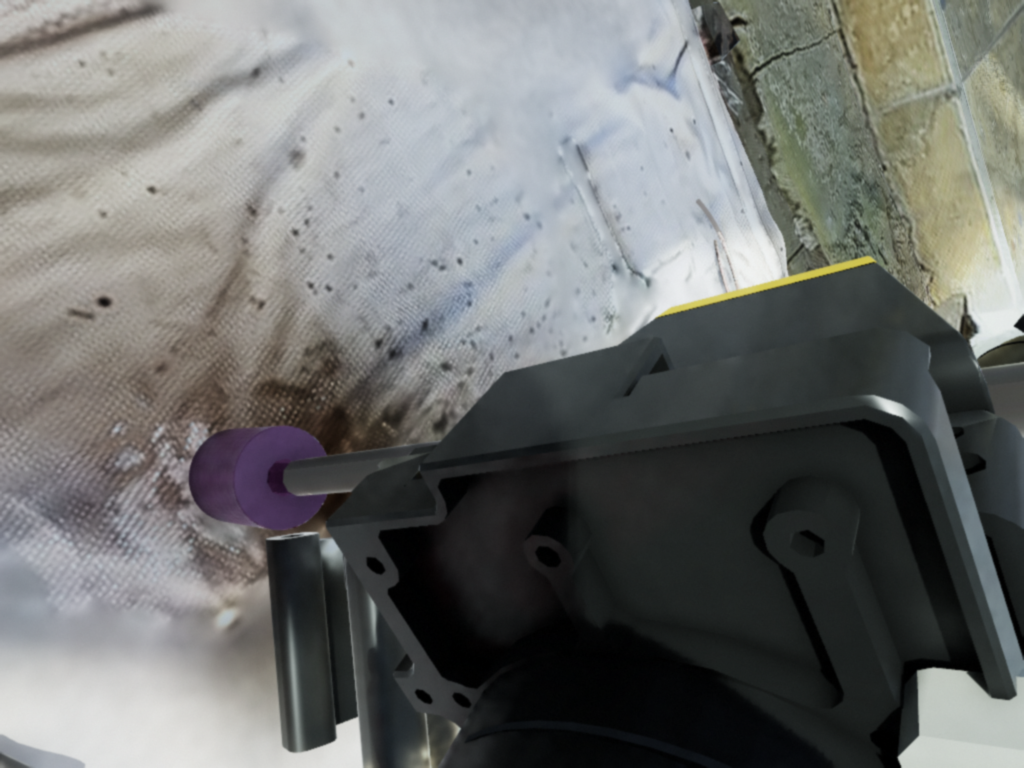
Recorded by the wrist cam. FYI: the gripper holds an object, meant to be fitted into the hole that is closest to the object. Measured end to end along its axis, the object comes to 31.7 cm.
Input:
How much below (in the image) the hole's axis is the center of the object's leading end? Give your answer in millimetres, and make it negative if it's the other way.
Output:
-0.2
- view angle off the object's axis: 33°
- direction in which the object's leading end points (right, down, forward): [-0.74, 0.13, 0.65]
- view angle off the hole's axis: 26°
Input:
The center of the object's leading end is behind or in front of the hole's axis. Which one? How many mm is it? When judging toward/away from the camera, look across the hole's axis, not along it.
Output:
2.9 mm in front
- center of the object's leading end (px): [295, 477]
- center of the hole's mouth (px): [284, 477]
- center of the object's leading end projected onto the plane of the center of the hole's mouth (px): [276, 476]
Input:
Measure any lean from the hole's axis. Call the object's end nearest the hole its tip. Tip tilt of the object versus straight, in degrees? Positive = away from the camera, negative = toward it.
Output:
-6°
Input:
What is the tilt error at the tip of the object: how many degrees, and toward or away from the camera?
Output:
6° toward the camera
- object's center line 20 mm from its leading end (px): [331, 474]
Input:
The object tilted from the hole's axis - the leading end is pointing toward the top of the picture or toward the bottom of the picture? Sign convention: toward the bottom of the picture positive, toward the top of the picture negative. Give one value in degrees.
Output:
4
